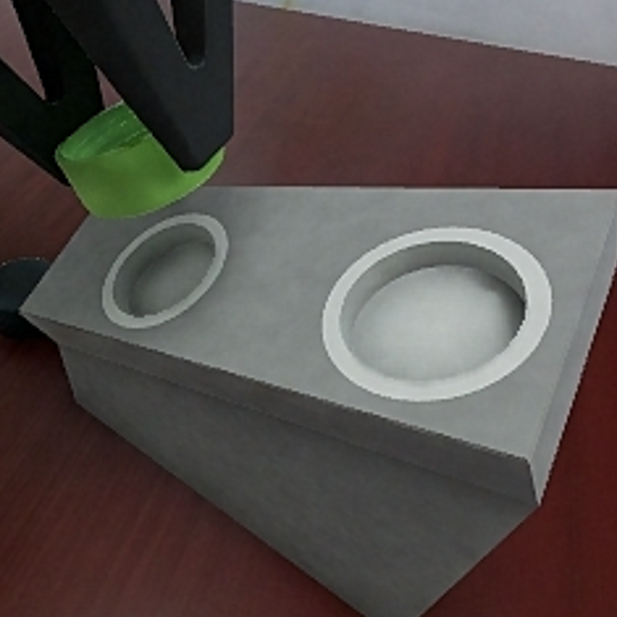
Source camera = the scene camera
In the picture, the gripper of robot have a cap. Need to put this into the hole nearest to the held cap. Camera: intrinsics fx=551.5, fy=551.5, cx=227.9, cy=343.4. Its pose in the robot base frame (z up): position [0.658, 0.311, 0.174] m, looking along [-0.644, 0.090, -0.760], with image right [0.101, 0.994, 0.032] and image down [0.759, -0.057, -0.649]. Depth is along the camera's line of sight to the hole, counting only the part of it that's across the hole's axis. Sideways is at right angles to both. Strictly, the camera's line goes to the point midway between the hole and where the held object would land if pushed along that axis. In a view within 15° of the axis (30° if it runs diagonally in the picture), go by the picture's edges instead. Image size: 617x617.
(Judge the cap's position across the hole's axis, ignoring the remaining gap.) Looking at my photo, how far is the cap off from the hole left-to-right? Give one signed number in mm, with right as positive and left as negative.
+12 mm
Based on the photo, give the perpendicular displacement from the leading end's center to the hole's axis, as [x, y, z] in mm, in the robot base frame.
[-12.5, -15.4, -8.8]
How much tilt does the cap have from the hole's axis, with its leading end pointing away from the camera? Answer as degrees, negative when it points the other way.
-7
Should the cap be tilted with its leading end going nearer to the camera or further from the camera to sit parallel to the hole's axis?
further
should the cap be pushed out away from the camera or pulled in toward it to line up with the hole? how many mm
pushed out away from the camera, 18 mm
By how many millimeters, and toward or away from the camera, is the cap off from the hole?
18 mm toward the camera.
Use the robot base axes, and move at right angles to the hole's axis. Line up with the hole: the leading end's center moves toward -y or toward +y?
-y
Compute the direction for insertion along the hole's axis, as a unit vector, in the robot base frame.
[0.00, 0.50, -0.87]
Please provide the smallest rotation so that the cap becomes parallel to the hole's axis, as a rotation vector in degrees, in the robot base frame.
[8, 9, 5]
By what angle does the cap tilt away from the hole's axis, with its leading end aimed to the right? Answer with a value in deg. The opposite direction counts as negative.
-11
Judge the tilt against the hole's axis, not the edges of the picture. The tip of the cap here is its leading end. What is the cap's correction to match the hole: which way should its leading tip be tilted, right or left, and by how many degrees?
Right, 11 degrees
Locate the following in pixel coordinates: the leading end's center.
(156, 180)
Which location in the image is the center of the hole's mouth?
(161, 267)
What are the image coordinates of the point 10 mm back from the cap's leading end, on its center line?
(133, 133)
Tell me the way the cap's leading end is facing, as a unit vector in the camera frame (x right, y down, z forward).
[0.36, 0.70, 0.61]
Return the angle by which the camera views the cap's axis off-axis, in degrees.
70°
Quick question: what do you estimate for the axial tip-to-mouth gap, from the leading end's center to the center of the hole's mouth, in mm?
29 mm
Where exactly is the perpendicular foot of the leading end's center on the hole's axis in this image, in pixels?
(89, 184)
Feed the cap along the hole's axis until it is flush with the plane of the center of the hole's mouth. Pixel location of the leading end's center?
(225, 272)
